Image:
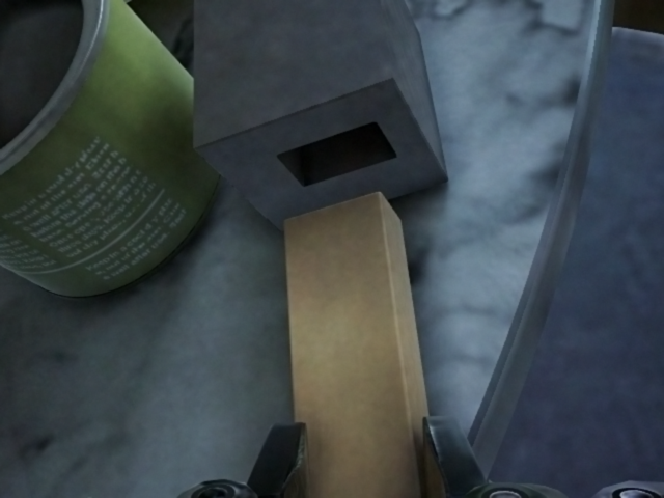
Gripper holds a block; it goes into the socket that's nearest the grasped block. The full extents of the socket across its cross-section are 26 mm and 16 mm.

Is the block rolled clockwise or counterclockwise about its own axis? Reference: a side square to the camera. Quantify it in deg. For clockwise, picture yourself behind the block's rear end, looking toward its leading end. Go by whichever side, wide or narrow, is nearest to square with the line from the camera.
Counterclockwise, 20°

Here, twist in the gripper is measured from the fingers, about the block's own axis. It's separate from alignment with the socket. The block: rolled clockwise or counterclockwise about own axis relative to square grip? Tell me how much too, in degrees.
Counterclockwise, 20°

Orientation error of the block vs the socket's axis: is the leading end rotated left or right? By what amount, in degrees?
Right, 1°

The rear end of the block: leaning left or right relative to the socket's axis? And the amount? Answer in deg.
Left, 1°

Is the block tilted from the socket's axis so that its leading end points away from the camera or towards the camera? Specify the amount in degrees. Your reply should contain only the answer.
Away, 1°

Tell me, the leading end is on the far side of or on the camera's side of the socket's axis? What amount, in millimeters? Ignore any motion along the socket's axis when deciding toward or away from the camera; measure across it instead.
Far side, 2 mm

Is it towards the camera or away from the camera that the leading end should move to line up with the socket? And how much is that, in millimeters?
Towards, 2 mm

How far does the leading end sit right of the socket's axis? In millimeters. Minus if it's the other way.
0

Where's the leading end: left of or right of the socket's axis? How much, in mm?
0 mm

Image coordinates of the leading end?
[342, 218]

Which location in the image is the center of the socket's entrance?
[337, 156]

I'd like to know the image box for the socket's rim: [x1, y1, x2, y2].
[275, 121, 398, 187]

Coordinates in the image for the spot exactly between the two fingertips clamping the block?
[363, 466]

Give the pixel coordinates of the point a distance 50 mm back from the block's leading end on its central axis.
[362, 428]

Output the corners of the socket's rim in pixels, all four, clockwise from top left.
[275, 155], [375, 121], [398, 156], [303, 187]

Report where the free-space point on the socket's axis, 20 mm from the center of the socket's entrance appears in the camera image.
[345, 226]

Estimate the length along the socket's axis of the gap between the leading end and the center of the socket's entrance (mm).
17 mm

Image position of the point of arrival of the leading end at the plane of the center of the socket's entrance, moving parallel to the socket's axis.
[336, 160]

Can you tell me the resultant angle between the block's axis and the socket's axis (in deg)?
1°
